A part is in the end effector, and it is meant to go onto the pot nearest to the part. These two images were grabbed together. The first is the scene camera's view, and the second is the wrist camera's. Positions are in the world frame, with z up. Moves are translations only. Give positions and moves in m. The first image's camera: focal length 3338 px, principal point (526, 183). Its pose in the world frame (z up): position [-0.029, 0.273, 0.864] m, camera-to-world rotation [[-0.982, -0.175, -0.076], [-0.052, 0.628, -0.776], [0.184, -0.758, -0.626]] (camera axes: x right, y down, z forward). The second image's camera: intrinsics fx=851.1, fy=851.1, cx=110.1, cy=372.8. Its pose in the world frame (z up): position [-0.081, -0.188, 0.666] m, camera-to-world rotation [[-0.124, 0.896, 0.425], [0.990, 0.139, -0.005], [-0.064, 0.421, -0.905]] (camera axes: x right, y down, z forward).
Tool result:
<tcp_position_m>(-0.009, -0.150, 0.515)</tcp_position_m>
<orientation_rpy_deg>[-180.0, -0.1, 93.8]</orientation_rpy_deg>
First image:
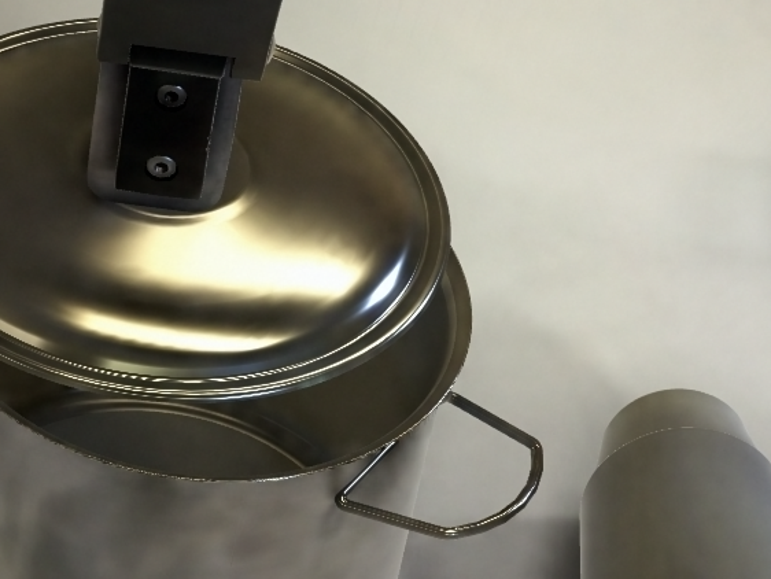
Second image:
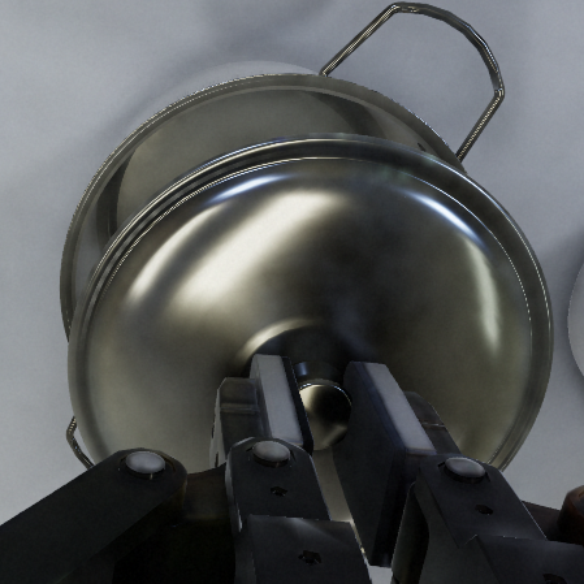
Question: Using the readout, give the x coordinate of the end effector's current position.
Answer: -0.009

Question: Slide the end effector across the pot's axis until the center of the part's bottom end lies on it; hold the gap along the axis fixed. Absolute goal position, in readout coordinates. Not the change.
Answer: (-0.017, -0.156, 0.515)

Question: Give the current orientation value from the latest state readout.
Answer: [-180.0, -0.1, 93.8]
